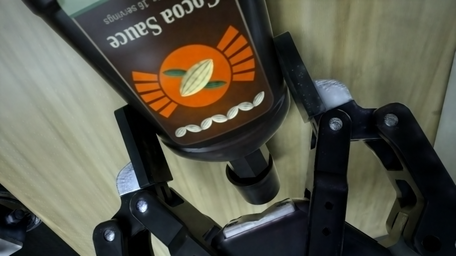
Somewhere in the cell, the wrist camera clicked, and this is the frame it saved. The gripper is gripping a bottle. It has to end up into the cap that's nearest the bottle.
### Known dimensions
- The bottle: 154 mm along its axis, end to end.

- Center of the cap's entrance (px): [248, 164]
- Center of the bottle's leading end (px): [250, 160]
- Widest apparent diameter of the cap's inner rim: 43 px
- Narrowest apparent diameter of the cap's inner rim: 33 px
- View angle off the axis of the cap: 41.1 deg
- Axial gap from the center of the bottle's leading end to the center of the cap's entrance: 3 mm
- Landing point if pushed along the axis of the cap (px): [251, 163]
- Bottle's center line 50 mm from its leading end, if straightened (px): [219, 102]
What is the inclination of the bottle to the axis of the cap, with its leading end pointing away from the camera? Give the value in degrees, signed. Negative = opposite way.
2.4
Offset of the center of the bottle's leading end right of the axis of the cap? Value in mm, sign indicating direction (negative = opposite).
2
